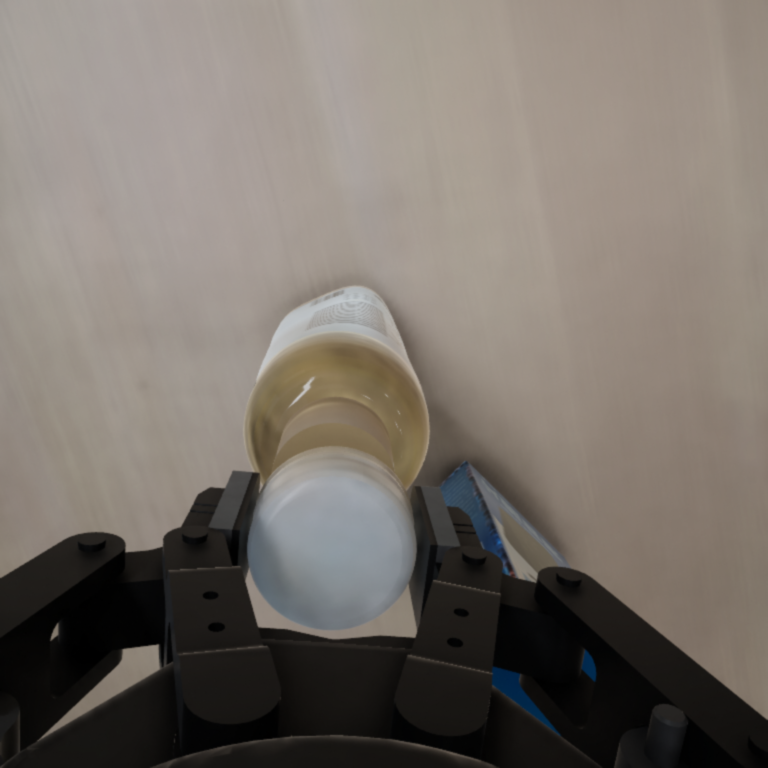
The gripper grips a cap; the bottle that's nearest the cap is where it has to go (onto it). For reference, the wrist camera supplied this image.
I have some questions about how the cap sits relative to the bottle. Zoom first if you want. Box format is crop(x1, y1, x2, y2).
crop(230, 370, 490, 630)
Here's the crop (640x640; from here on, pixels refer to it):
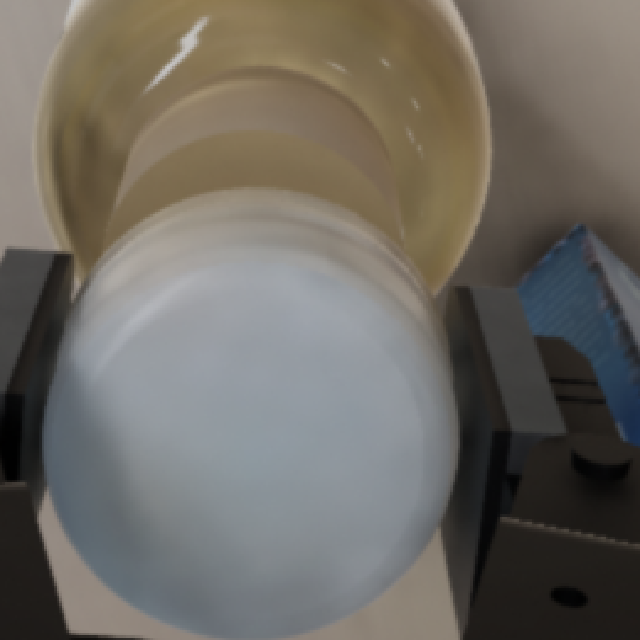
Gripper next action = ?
Tilt the cap's rear end 5° away from the camera, pivoting on its leading end. Move the cap 1 mm left and 3 mm towards the camera. Then push it straight on.
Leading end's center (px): [254, 377]
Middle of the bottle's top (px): [254, 276]
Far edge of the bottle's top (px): [244, 417]
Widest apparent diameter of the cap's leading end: 394 px
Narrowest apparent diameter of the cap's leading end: 372 px
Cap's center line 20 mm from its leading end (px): [251, 453]
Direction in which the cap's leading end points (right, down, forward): [-0.05, -0.17, 0.98]
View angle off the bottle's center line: 23°
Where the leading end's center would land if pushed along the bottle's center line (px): [259, 302]
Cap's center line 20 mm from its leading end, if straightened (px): [248, 470]
